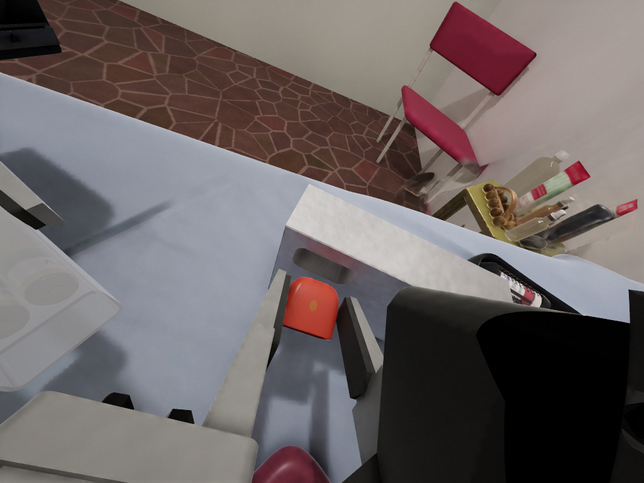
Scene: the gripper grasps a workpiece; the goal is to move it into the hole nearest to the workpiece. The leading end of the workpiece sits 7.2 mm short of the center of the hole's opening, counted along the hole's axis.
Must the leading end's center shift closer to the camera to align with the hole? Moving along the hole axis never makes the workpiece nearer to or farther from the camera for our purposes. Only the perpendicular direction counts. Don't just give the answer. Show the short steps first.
Leading end at [316, 282], hole at [322, 267]
Gap along the axis ≈ 7.2 mm
Pushed straight in, it lands at [321, 271]
Its miss has a component of 3.8 px farther from the camera
Scale that way ≈ 0.86 px/mm
Offset = 3.8 / 0.86 = 4.4 mm
So: Yes
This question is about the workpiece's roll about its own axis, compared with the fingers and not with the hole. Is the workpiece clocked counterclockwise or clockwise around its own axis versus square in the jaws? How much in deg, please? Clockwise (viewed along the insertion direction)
Counterclockwise, 2°
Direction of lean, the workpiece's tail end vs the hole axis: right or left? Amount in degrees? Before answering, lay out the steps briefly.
Leading end at [316, 282]
20 mm back along its center line: [305, 320]
If it were straight, that would be at [303, 318]
The difference has a component of 2.8 px right
At about 2.05 px/mm, that's 2.8 / 2.05 = 1.4 mm
Its tail end leans asin(1.4 / 20) = 4° that way, so its leading end points left
So: Right, 4°
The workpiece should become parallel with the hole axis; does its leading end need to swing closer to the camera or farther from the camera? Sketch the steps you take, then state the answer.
If it were straight, the workpiece would be seen about 66° from end-on
It's seen about 74° from end-on
Its tail end leans 74 - 66 = 8° farther from the camera, so its leading end points closer to the camera
So: Farther
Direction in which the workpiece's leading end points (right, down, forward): [0.27, -0.85, 0.44]
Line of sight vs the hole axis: 62°
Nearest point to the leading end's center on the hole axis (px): [317, 278]
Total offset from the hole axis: 4.4 mm
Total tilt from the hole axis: 9°
